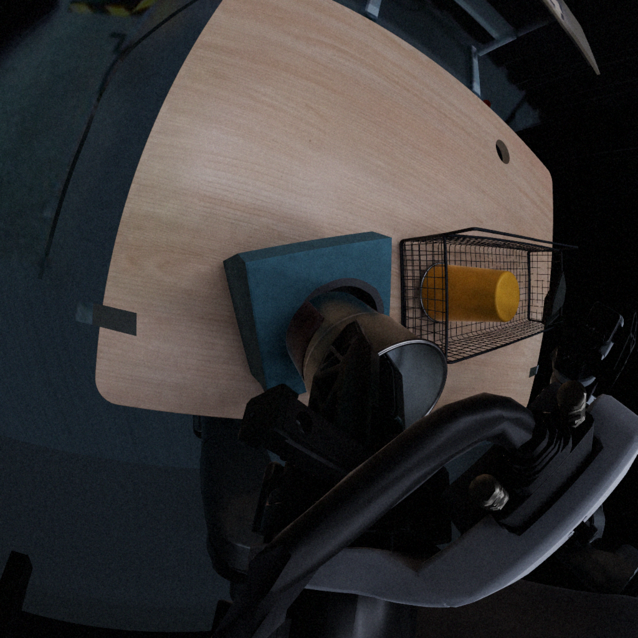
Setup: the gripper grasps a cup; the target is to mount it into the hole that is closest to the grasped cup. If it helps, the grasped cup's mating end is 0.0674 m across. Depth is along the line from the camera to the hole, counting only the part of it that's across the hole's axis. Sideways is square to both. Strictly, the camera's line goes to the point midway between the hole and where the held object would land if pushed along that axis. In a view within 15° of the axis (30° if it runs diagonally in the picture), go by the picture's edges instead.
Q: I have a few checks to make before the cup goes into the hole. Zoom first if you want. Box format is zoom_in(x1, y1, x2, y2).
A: zoom_in(180, 220, 390, 430)
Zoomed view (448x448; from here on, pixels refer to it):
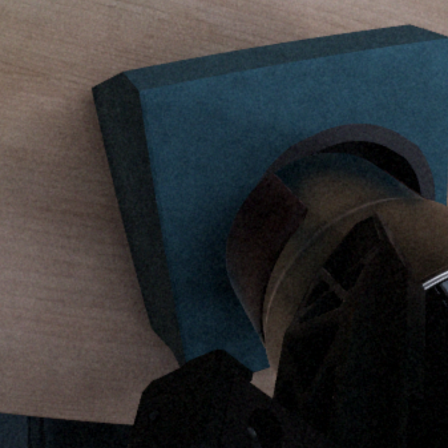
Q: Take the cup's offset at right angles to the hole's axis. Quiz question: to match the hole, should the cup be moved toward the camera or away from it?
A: Away from it
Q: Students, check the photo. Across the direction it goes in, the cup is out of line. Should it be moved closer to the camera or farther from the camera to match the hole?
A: Farther
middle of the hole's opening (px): [343, 228]
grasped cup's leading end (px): [315, 238]
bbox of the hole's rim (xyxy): [255, 141, 421, 309]
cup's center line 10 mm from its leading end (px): [328, 252]
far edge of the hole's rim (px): [391, 274]
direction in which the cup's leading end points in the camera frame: [-0.39, -0.43, 0.82]
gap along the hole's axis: 18.9 mm
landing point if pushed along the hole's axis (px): [293, 216]
